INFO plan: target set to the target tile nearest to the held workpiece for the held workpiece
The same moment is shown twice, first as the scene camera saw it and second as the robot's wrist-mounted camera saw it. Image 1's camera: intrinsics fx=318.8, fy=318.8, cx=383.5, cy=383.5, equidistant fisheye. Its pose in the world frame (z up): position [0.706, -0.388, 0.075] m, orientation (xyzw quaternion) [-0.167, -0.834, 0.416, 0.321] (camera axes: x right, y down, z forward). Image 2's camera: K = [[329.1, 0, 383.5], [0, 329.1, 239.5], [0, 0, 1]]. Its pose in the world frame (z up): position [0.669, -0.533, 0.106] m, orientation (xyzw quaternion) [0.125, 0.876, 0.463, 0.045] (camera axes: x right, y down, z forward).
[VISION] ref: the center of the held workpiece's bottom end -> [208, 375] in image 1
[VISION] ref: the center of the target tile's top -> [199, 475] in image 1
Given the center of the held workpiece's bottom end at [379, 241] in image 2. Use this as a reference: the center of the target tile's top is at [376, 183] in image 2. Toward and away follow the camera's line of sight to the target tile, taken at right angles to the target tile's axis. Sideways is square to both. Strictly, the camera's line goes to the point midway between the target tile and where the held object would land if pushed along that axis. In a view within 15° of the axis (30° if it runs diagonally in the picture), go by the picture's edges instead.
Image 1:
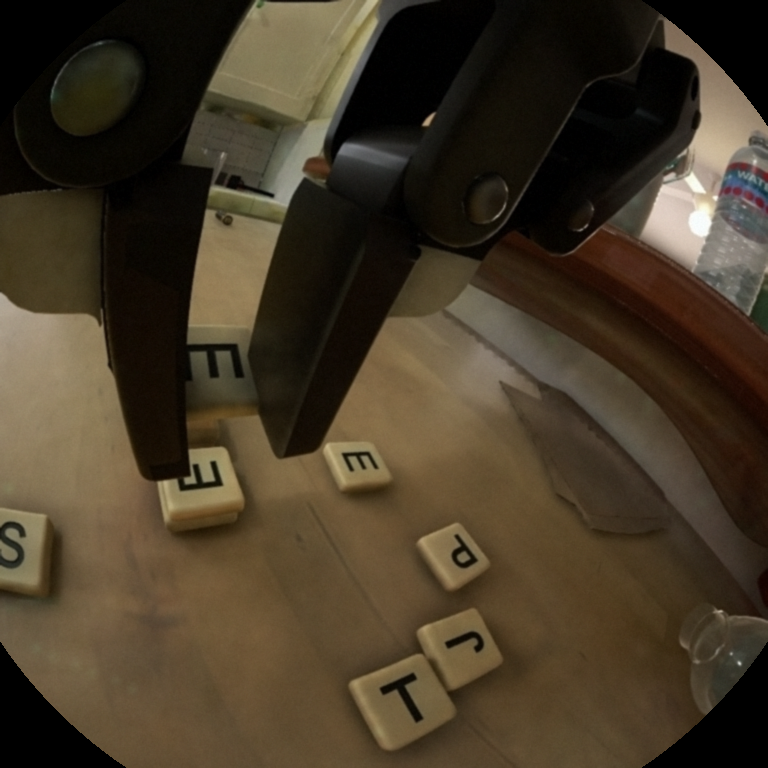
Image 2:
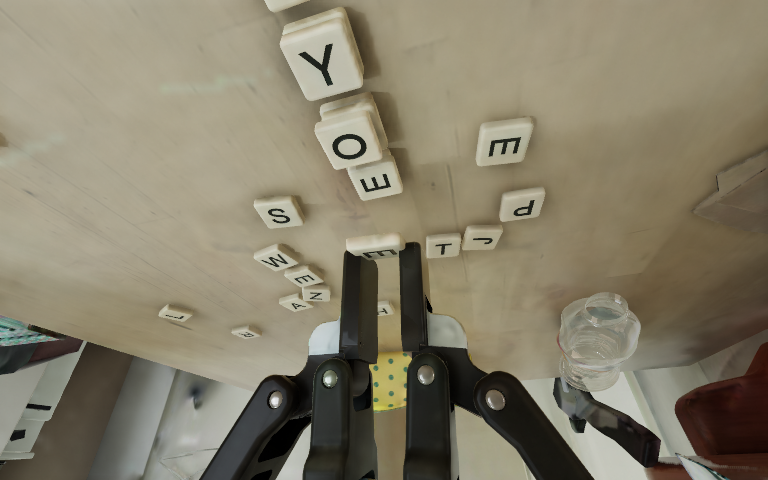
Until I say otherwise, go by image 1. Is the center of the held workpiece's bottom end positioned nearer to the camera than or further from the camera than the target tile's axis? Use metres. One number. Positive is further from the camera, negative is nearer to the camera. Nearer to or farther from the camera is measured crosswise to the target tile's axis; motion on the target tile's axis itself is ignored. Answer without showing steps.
0.000
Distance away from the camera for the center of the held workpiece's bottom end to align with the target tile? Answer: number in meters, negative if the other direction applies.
0.000
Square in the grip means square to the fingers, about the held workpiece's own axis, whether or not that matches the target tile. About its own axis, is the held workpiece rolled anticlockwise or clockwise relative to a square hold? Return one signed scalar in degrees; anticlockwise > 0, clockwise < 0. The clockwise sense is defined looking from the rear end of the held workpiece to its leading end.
-1
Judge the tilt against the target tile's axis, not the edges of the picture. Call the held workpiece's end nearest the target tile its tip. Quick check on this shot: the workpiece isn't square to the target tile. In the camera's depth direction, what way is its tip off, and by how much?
Away from the camera, 18°
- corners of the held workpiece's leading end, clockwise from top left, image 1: [159, 338], [246, 338], [265, 415], [162, 425]
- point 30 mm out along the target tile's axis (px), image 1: [207, 373]
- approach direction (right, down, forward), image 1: [-0.40, 0.80, 0.45]
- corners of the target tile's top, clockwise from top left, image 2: [346, 172], [393, 161], [404, 193], [361, 202]
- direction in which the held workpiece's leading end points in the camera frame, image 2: [-0.06, -0.96, 0.28]
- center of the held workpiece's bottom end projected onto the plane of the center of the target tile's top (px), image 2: [377, 182]
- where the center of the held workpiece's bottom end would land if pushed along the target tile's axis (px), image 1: [200, 474]
